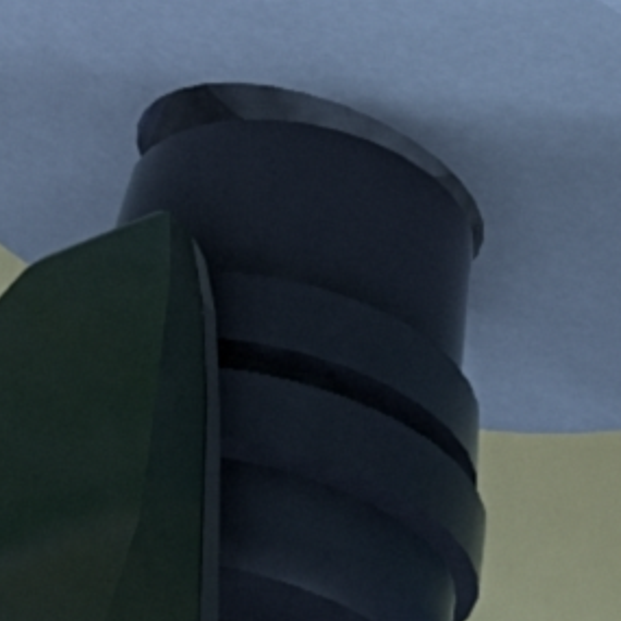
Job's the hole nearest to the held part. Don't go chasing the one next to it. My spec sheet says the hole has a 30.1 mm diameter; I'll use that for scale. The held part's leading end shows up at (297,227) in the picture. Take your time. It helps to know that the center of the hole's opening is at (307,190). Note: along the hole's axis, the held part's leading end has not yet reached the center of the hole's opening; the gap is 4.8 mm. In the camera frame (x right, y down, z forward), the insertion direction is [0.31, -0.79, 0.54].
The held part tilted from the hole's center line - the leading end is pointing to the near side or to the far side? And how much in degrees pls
far side, 7 degrees
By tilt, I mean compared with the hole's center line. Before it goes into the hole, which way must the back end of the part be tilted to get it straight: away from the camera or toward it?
The back end must be tilted 7° away from the camera.
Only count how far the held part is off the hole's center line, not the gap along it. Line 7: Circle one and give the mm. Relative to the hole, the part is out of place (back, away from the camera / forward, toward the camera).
Forward, toward the camera, 2.5 mm
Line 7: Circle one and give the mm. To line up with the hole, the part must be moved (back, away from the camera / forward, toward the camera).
Back, away from the camera, 2.5 mm
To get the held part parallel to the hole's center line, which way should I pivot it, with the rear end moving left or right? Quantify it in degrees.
left, 7 degrees
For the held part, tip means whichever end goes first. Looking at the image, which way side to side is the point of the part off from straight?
Left
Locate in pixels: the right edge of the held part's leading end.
(468,270)
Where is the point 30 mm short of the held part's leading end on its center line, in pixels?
(227,574)
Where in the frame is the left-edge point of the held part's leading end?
(125,184)
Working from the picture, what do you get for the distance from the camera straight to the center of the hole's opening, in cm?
16.7 cm
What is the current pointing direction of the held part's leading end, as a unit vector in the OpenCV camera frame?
[0.17, -0.76, 0.63]
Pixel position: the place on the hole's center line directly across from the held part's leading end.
(289,239)
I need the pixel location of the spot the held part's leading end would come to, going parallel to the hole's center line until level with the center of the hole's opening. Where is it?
(315,177)
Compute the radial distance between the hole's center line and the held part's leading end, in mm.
2.5 mm
